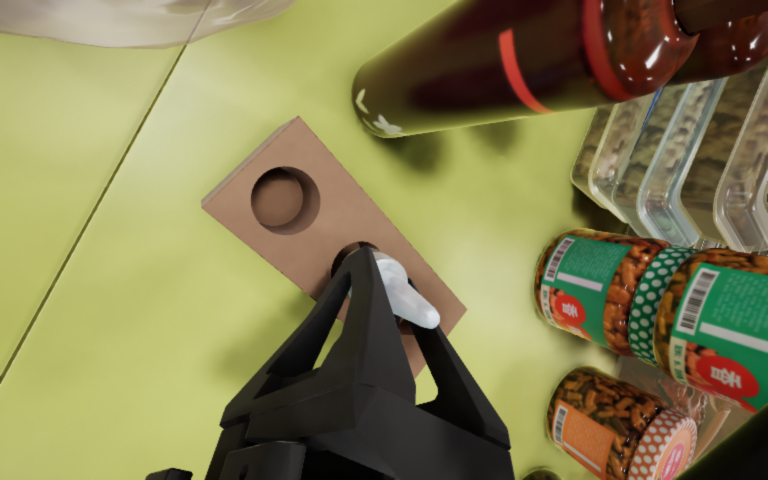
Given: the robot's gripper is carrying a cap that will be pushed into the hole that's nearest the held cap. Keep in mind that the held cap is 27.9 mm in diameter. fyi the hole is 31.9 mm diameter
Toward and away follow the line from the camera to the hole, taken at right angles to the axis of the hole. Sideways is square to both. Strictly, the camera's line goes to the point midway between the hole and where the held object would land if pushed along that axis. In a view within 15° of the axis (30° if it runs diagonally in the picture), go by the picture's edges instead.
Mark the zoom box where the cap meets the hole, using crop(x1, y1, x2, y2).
crop(300, 220, 460, 380)
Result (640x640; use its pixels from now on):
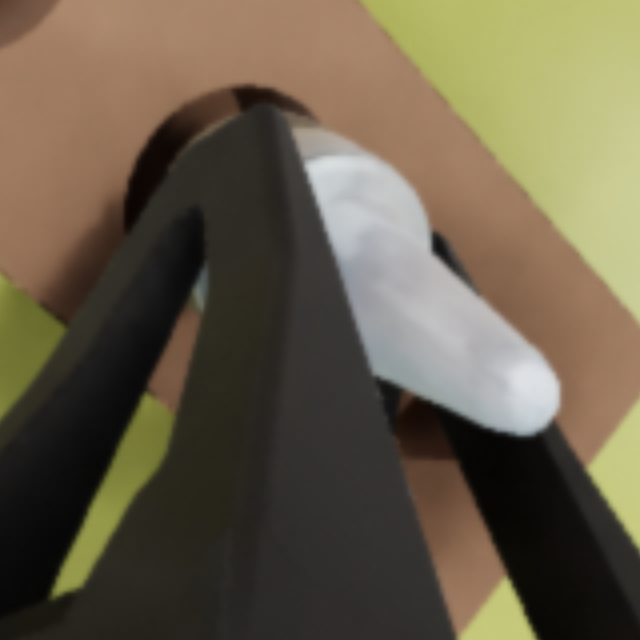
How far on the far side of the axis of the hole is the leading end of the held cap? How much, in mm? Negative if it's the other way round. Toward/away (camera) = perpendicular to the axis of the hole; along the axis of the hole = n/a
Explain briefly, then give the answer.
Leading end at (255, 215), hole at (236, 201)
Gap along the axis ≈ 11.7 mm
Pushed straight in, it lands at (217, 192)
Its miss has a component of 20.8 px toward the camera
Scale that way ≈ 6.53 px/mm
Offset = 20.8 / 6.53 = 3.2 mm
So: -3.2
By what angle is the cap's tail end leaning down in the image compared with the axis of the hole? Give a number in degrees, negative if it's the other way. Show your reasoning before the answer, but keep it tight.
Leading end at (255, 215)
50 mm back along its center line: (479, 369)
If it were straight, that would be at (482, 355)
The difference has a component of 13.1 px down in the image
At about 10.74 px/mm, that's 13.1 / 10.74 = 1.2 mm
Its tail end leans asin(1.2 / 50) = 1° that way, so its leading end points up in the image
So: 1
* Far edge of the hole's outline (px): (321, 253)
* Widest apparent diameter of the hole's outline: 238 px
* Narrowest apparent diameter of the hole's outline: 205 px
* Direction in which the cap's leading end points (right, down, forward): [-0.47, -0.20, 0.86]
